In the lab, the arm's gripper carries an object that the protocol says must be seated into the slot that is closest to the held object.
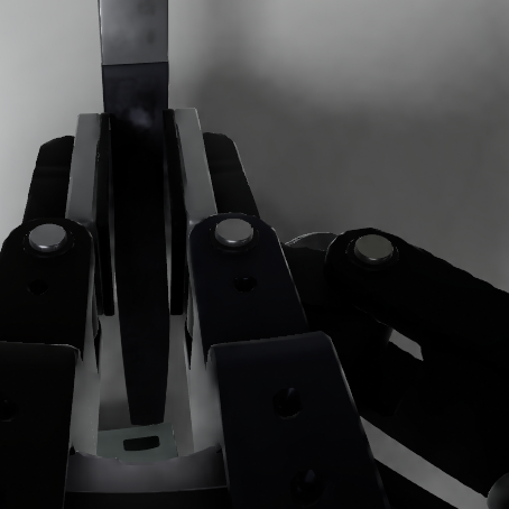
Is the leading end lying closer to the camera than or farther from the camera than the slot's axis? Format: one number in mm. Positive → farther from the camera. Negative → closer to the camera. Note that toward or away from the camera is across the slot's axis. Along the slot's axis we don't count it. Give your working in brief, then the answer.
Leading end at (147, 422), slot at (141, 443)
Gap along the axis ≈ 25.5 mm
Pushed straight in, it lands at (147, 454)
Its miss has a component of 10.3 px closer to the camera
Scale that way ≈ 2.5 px/mm
Offset = 10.3 / 2.5 = 4.1 mm
Final answer: -4.1

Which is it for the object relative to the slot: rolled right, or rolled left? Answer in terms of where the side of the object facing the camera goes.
left

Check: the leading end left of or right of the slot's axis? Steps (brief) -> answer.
Leading end at (147, 422), slot at (141, 443)
Gap along the axis ≈ 25.5 mm
Pushed straight in, it lands at (147, 454)
Its miss has a component of 6.0 px right
Scale that way ≈ 3.06 px/mm
Offset = 6.0 / 3.06 = 2.0 mm
Final answer: right

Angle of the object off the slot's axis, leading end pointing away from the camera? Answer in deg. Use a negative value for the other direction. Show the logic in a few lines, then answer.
Leading end at (147, 422)
50 mm back along its center line: (144, 306)
If it were straight, that would be at (144, 330)
The difference has a component of 25.8 px farther from the camera
At about 3.2 px/mm, that's 25.8 / 3.2 = 8.1 mm
Its tail end leans asin(8.1 / 50) = 9° that way, so its leading end points closer to the camera
Final answer: -9

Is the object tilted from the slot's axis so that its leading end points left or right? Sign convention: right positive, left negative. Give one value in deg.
0
